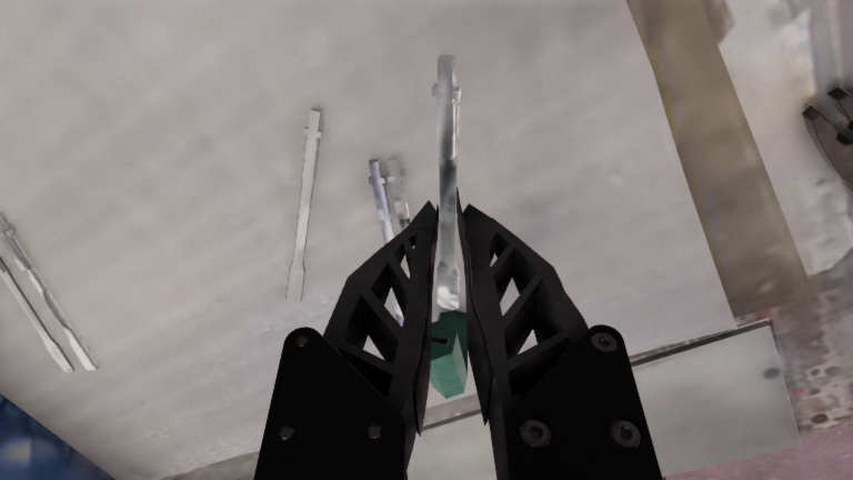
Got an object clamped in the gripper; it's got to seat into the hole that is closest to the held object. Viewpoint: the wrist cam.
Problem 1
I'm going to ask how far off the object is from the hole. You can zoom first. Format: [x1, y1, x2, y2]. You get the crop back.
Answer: [390, 230, 510, 350]
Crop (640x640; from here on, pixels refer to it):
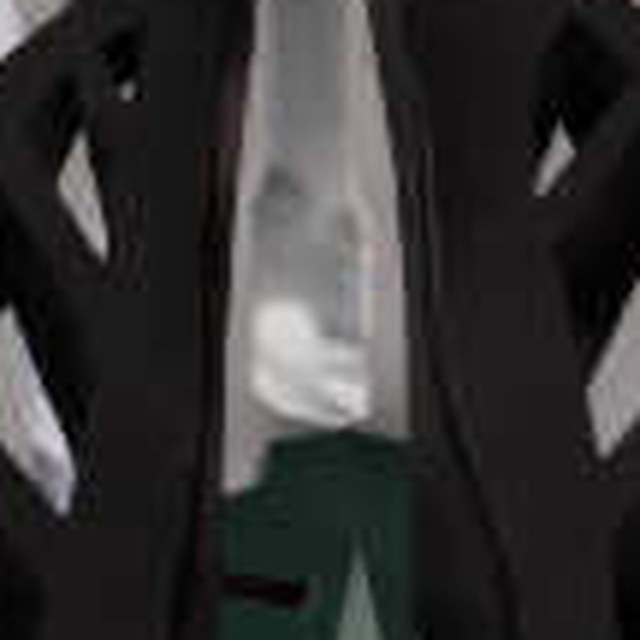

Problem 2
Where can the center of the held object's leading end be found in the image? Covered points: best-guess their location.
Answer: (309,415)

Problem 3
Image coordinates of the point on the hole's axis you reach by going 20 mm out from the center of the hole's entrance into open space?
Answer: (206,472)

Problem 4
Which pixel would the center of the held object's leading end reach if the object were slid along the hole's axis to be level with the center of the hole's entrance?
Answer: (324,473)

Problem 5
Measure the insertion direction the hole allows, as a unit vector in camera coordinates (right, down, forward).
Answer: [0.14, 0.51, 0.85]

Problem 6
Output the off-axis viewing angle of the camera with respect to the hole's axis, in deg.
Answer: 22

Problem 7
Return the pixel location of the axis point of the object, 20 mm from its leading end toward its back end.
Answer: (309,210)

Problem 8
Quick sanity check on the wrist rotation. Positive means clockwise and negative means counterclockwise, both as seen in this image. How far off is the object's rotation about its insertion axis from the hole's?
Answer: 5°

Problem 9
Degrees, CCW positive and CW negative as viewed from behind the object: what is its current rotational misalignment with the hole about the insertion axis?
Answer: -5°

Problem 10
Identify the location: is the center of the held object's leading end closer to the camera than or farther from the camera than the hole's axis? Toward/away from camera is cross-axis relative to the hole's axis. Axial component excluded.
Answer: Farther

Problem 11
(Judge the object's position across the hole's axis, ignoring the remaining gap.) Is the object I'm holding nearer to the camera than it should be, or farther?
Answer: It's farther than it should be.

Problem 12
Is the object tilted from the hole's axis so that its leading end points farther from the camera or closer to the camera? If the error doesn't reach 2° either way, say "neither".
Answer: Closer

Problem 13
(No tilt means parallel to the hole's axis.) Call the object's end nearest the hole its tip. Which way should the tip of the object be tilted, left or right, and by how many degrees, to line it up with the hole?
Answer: Right, 10 degrees

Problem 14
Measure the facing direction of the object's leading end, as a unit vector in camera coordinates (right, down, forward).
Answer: [0.03, 0.71, 0.70]

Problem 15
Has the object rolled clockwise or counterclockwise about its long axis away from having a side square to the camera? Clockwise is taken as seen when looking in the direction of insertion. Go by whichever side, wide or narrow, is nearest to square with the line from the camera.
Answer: Clockwise

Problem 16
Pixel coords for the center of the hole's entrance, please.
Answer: (245,586)
